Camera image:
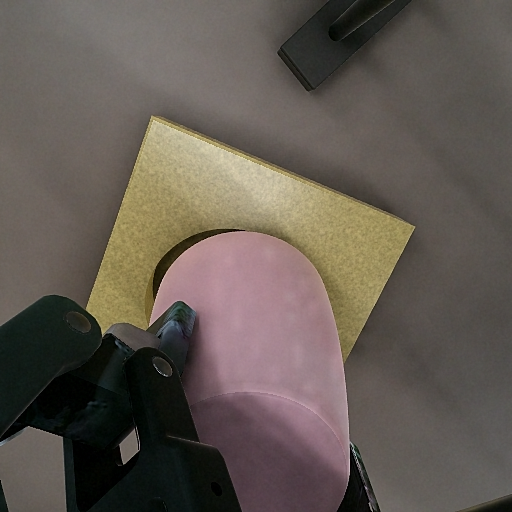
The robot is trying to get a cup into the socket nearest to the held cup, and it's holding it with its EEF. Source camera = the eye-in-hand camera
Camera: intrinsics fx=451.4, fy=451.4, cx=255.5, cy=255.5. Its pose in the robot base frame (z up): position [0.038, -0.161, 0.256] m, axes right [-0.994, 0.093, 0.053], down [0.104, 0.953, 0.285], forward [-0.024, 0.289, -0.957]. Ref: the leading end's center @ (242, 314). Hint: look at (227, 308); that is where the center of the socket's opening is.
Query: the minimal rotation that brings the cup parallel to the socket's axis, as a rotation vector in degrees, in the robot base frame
[-1, -1, 0]
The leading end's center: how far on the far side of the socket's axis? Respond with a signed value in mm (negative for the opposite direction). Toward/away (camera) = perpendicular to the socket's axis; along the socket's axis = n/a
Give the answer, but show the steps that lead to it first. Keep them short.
Leading end at (242, 314), socket at (227, 308)
Gap along the axis ≈ 17.7 mm
Pushed straight in, it lands at (241, 300)
Its miss has a component of 7.3 px towards the camera
Scale that way ≈ 1.82 px/mm
Offset = 7.3 / 1.82 = 4.0 mm
So: -4.0
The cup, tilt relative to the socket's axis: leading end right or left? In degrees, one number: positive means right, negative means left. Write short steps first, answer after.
Leading end at (242, 314)
50 mm back along its center line: (243, 369)
If it were straight, that would be at (245, 370)
The difference has a component of 2.3 px left
At about 2.74 px/mm, that's 2.3 / 2.74 = 0.8 mm
Its back end leans asin(0.8 / 50) = 1° that way, so its leading end points right
So: +1
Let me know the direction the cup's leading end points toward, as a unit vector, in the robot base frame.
[-0.02, 0.01, -1.00]
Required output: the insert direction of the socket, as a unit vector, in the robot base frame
[0.00, 0.00, -1.00]
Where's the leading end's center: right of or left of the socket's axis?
Right
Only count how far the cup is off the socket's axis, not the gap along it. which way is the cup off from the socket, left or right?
right
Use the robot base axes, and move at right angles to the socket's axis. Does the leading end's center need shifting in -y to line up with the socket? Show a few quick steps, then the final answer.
Move right ≈ -7.4 mm, along [-1.00, 0.09, 0.00]
Move away from the camera ≈ 4.0 mm, along [0.09, 1.00, 0.00]
y: -7.4 × 0.09 + 4.0 × 1.0 = 3.3 mm
So: No
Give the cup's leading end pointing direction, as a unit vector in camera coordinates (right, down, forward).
[-0.04, -0.28, 0.96]
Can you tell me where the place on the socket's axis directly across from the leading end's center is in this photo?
(227, 322)
